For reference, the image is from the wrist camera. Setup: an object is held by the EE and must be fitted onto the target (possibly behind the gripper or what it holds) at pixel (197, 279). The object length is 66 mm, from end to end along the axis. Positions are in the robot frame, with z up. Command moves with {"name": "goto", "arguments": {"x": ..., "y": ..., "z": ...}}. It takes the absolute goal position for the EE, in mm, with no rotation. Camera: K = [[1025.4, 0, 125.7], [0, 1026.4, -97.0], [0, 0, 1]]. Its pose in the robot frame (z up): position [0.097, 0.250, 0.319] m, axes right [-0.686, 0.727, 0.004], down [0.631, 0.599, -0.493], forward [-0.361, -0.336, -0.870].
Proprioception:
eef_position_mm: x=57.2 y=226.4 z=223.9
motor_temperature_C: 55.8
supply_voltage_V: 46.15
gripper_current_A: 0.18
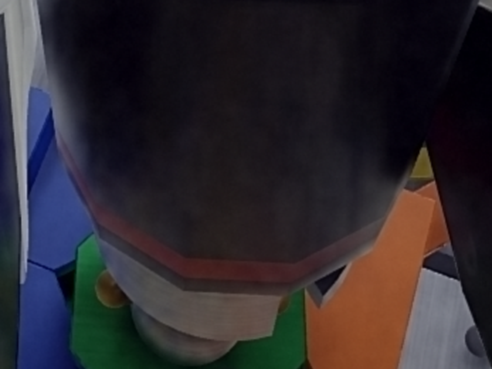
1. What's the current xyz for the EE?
x=57.2 y=226.4 z=223.9

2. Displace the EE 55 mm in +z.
{"name": "goto", "arguments": {"x": 57.2, "y": 226.4, "z": 278.9}}

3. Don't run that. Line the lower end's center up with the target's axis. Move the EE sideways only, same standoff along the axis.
{"name": "goto", "arguments": {"x": 64.2, "y": 229.1, "z": 223.9}}
